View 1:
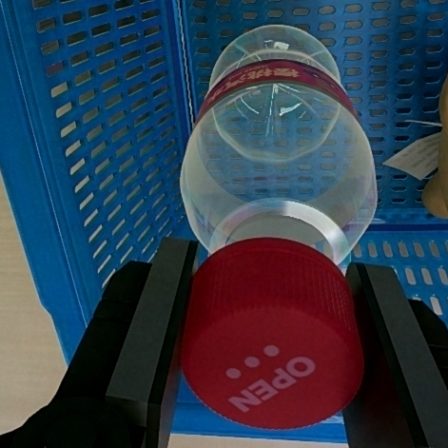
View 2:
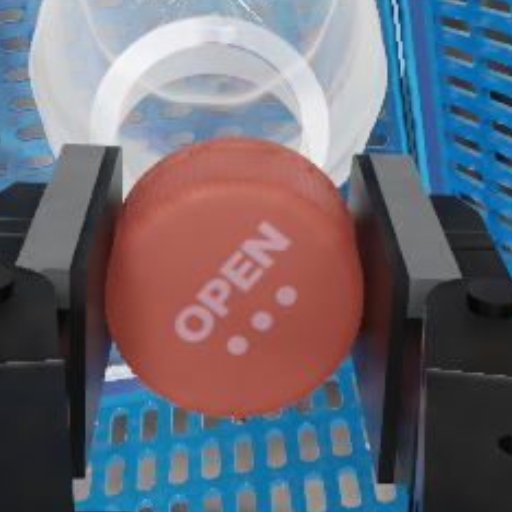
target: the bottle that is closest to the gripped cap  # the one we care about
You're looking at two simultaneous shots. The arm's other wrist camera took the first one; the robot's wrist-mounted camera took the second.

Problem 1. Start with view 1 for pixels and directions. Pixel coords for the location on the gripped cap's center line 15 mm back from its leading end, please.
(270, 373)
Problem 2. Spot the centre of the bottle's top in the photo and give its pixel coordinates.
(278, 262)
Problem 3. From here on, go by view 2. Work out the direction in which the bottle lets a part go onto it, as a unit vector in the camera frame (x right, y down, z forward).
[-0.07, -0.23, 0.97]
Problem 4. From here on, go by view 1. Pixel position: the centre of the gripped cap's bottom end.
(268, 303)
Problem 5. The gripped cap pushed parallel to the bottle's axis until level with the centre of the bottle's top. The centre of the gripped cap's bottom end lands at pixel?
(268, 232)
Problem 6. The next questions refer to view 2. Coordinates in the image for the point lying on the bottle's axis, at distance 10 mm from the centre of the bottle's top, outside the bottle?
(210, 158)
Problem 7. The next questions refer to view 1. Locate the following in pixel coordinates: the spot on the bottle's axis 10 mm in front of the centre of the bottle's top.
(278, 291)
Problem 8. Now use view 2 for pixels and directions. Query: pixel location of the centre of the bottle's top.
(210, 135)
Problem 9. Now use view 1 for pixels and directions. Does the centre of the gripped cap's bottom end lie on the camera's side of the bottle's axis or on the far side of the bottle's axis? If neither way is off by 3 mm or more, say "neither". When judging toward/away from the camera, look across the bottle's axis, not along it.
Camera's side
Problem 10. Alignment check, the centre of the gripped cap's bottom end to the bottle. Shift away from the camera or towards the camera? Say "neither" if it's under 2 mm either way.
Away
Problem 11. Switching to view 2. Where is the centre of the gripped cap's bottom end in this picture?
(234, 252)
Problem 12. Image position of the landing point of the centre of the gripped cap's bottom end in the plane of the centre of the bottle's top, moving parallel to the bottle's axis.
(231, 188)
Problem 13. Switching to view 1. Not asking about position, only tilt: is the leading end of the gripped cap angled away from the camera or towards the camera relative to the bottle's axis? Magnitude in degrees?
Towards, 1.2°
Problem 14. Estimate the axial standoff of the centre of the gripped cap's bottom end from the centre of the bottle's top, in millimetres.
22 mm
